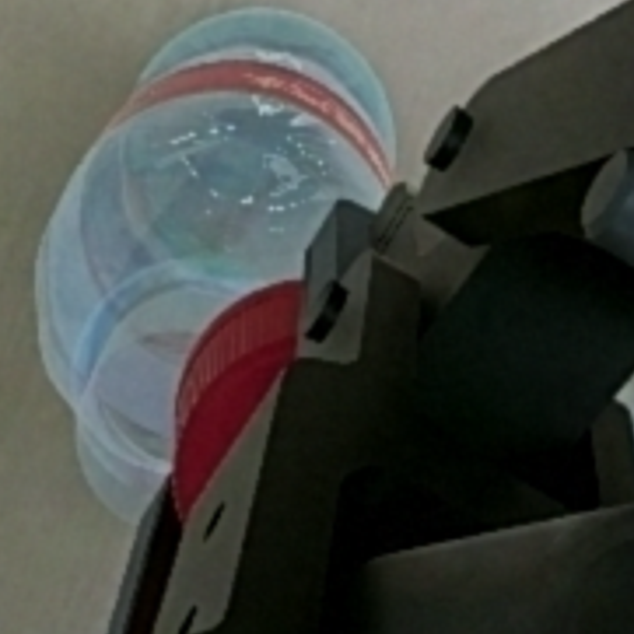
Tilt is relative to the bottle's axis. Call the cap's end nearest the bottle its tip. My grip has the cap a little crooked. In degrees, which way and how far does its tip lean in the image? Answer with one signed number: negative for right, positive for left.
4°
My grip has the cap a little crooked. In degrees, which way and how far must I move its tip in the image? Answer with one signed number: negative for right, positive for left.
-4°
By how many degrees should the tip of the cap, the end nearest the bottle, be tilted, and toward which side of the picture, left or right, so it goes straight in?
4° to the right
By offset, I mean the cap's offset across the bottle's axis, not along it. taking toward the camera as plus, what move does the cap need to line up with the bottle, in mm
-12.8 mm
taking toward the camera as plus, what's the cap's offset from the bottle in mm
+12.8 mm
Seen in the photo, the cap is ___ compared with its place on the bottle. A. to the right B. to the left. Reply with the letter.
A
